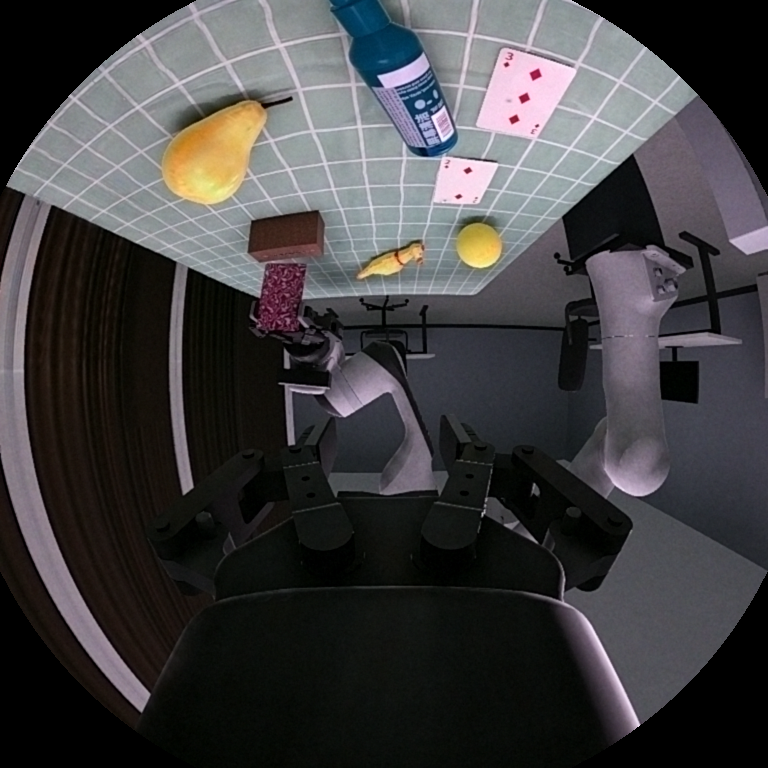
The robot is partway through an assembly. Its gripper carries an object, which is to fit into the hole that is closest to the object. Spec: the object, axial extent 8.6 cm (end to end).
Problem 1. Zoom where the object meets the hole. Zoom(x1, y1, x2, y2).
zoom(190, 220, 330, 360)
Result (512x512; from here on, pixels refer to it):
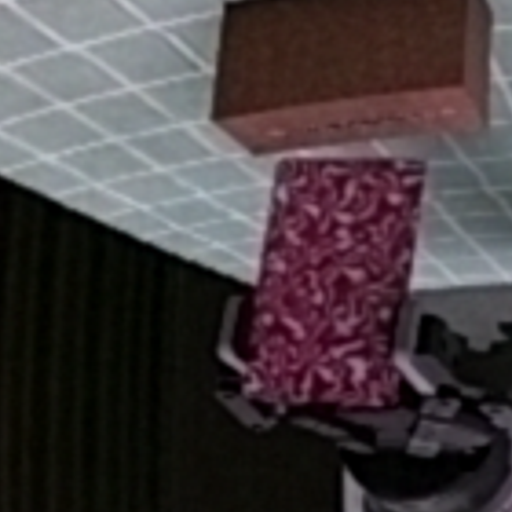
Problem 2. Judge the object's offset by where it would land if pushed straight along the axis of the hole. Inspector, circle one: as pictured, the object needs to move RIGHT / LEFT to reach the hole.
Right
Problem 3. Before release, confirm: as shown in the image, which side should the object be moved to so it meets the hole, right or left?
Right
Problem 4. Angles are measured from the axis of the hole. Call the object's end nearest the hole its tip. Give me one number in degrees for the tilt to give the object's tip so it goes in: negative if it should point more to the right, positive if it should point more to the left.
+6°
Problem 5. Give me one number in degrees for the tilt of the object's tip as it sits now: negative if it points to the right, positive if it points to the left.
-6°
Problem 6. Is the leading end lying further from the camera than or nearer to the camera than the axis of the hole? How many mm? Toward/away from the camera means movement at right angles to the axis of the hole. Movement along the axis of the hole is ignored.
Hard to tell from this view: probably between 12.0 mm nearer and 3.0 mm further. I'd look again from closer, or from another side.
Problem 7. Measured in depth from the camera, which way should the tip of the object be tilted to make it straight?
Away from the camera
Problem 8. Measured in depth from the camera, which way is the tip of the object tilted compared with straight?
Toward the camera
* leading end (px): (351,156)
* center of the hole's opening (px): (360,123)
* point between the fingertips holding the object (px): (317,327)
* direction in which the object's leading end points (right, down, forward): [0.09, -0.99, -0.06]
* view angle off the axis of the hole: 67°
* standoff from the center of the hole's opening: 15.6 mm
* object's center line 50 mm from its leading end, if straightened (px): (345,294)
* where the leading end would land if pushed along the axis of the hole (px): (354,115)
